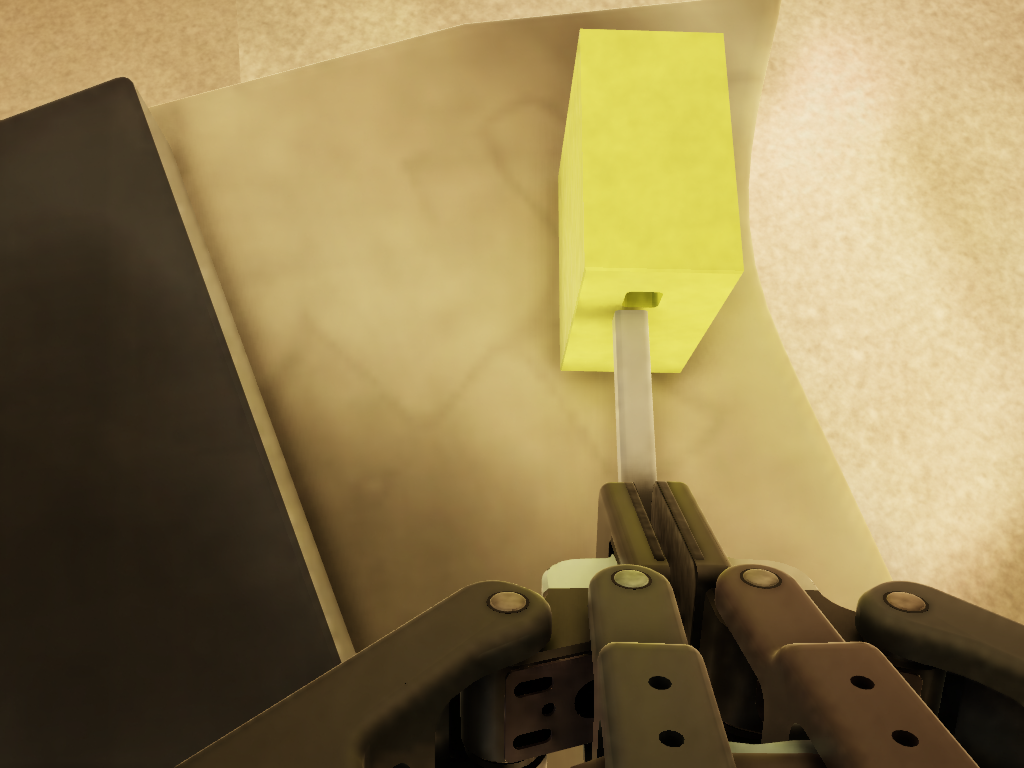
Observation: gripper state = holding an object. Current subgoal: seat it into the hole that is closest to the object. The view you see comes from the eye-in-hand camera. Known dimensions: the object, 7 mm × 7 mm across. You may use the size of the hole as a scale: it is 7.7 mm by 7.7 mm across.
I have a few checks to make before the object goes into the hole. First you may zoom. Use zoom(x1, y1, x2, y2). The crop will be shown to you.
zoom(540, 270, 730, 460)
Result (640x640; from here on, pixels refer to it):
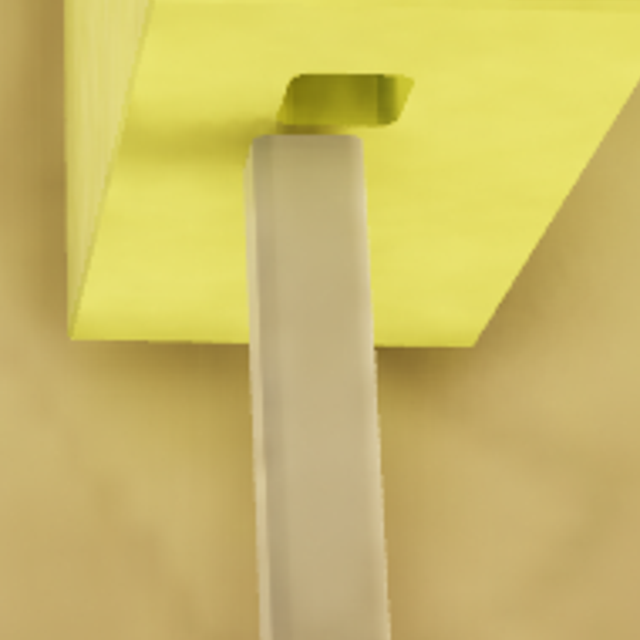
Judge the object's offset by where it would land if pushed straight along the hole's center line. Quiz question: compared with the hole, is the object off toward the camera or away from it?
Away from it
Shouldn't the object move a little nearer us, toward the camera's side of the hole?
Yes
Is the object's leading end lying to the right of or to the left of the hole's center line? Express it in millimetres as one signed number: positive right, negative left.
-2.8
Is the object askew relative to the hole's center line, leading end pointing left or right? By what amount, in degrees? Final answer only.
0°
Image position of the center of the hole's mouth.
(344, 100)
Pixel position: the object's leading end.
(302, 158)
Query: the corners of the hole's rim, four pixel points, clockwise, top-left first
(292, 72), (418, 75), (394, 127), (273, 124)
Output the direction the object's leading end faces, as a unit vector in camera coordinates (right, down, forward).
[0.01, -0.94, 0.35]
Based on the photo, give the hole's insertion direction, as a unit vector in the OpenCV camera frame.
[0.01, -0.94, 0.33]
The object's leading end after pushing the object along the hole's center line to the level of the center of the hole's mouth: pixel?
(301, 137)
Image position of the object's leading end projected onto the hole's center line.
(345, 122)
